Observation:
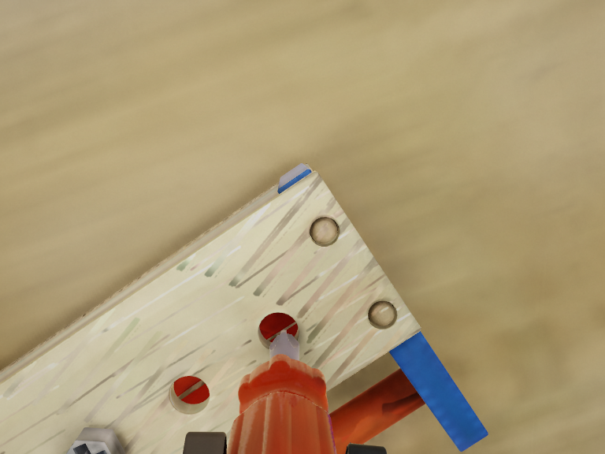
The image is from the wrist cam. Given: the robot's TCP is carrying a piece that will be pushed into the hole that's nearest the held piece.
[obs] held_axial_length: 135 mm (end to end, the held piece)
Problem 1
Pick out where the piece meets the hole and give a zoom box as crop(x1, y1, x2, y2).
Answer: crop(230, 280, 340, 390)
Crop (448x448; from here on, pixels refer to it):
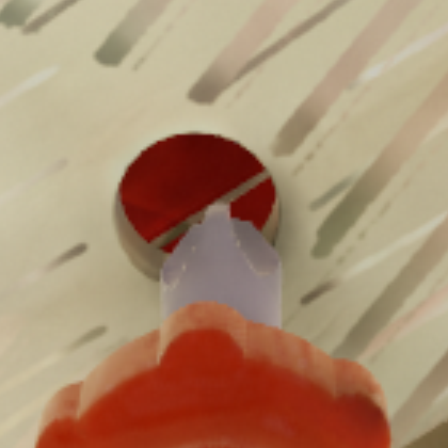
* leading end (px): [221, 229]
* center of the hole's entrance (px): [196, 212]
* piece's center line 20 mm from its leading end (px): [221, 304]
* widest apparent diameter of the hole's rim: 164 px
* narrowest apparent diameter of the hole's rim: 157 px
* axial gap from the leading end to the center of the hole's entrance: 0.1 mm
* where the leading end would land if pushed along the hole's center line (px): [221, 229]
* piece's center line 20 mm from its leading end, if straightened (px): [221, 304]
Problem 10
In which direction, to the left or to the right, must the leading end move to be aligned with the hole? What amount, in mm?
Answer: 2.3 mm left
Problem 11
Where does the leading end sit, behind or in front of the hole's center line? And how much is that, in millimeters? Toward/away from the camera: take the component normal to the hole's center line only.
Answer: 1.5 mm behind
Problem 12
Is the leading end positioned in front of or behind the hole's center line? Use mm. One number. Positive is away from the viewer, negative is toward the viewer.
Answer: +1.5
